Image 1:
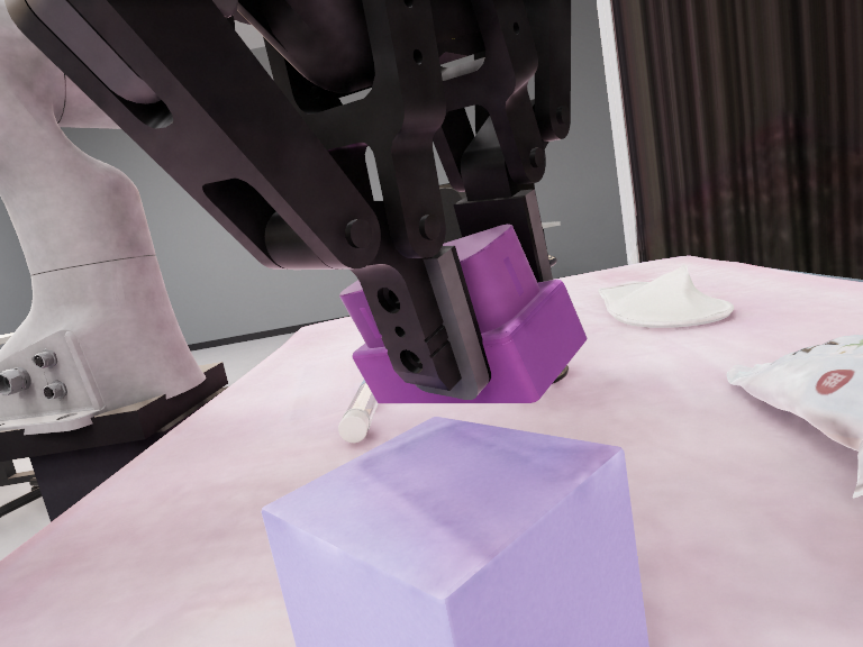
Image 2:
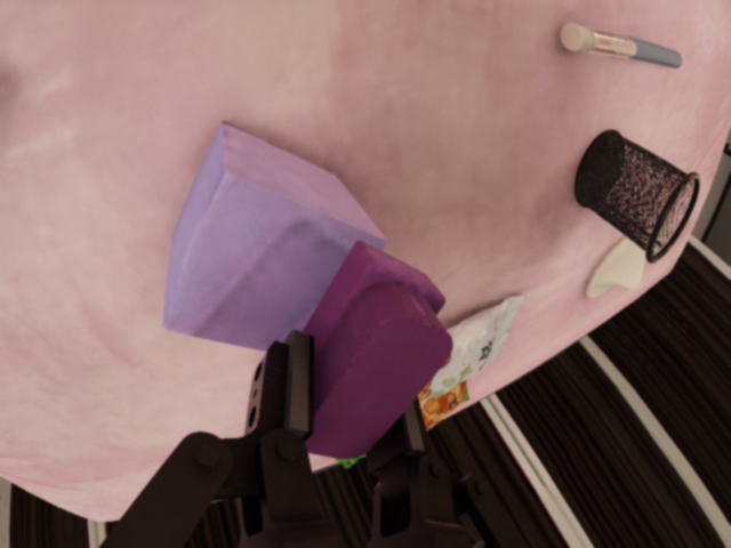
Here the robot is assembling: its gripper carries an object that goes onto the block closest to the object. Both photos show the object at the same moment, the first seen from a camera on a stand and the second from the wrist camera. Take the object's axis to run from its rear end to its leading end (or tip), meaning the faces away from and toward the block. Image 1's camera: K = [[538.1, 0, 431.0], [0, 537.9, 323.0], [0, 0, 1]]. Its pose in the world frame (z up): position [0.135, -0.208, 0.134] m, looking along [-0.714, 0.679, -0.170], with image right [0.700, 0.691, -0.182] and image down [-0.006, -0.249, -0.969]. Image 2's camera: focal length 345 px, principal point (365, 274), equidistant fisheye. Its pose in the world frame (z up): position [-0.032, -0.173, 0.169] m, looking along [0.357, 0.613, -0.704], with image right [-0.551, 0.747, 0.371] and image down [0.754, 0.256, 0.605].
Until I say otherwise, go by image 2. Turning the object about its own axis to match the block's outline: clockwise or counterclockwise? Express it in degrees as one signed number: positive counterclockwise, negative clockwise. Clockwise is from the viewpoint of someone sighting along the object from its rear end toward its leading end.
-1
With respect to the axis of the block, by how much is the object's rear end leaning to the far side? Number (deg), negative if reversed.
-16
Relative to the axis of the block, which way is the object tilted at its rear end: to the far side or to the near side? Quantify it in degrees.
16° to the near side
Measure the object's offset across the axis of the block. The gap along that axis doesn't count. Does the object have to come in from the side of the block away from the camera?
Yes
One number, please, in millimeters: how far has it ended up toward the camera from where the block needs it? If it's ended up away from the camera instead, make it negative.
-14.1 mm
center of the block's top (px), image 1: (439, 477)
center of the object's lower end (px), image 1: (473, 373)
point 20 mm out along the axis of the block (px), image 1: (425, 404)
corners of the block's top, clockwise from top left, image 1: (257, 507), (434, 414), (624, 445), (448, 604)
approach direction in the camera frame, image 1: [0.18, 0.97, 0.17]
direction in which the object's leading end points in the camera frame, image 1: [0.44, 0.86, 0.27]
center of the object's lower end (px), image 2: (348, 329)
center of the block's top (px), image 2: (271, 288)
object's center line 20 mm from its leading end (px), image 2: (359, 364)
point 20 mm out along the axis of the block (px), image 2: (282, 326)
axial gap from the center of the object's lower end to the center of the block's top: 19.9 mm
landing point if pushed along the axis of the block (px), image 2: (331, 293)
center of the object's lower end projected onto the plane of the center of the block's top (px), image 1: (484, 436)
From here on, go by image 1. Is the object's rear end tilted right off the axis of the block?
no
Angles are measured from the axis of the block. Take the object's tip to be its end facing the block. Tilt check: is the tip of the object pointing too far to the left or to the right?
right
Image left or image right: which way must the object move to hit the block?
Image left
